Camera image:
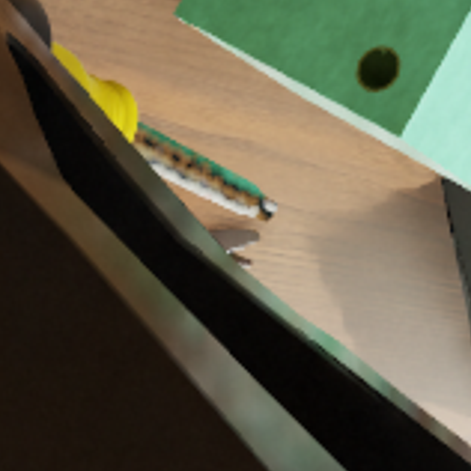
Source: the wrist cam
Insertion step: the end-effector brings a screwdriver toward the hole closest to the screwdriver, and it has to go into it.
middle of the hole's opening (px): (378, 68)
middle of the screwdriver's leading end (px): (273, 211)
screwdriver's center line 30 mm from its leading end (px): (174, 161)
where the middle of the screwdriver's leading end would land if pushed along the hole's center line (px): (309, 229)
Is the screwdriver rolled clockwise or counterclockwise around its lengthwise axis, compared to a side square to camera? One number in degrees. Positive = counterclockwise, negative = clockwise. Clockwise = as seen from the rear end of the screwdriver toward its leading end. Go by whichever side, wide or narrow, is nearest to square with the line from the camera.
-6
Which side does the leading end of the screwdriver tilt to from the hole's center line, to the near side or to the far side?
far side
